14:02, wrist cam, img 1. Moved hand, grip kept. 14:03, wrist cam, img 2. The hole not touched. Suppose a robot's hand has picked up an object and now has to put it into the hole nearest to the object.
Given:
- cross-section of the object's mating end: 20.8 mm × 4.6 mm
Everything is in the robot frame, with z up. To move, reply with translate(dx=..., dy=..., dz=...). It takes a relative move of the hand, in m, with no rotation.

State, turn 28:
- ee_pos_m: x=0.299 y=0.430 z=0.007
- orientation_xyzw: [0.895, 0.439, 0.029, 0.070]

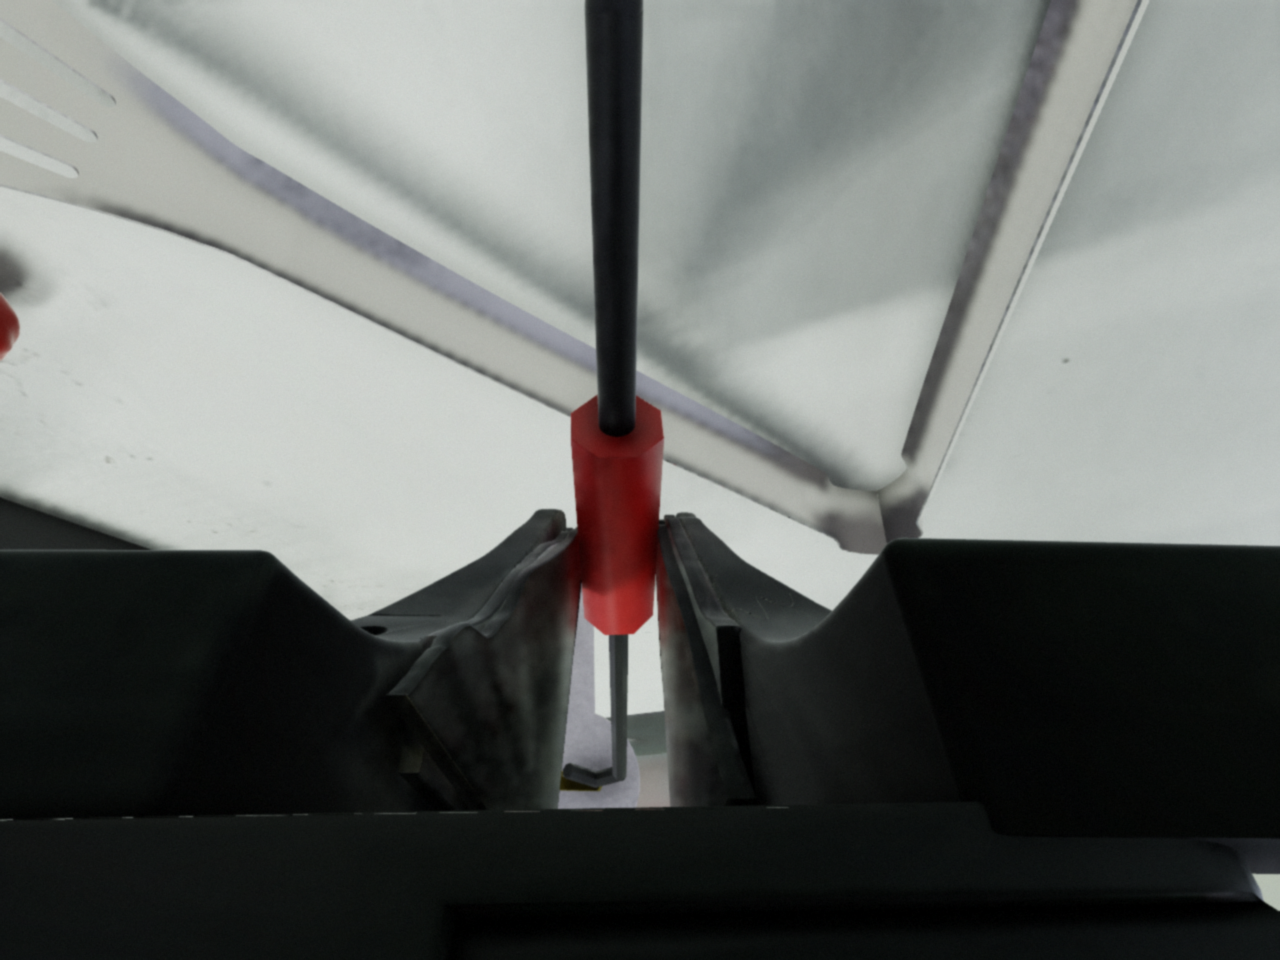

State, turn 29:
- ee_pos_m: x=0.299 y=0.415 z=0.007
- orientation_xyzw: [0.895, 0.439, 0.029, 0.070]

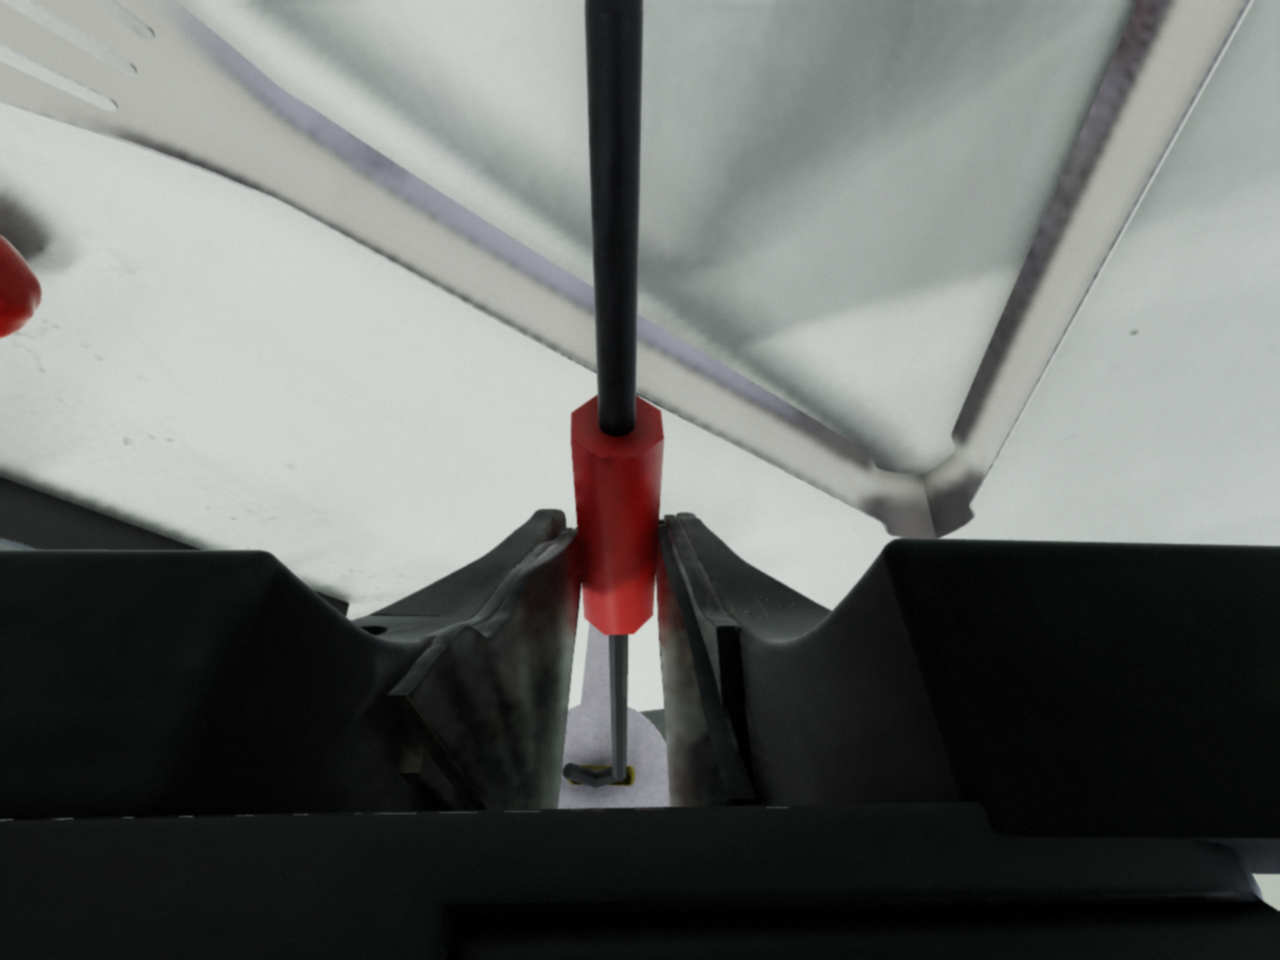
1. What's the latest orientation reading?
[0.895, 0.439, 0.029, 0.070]
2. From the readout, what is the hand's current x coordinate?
0.299 m
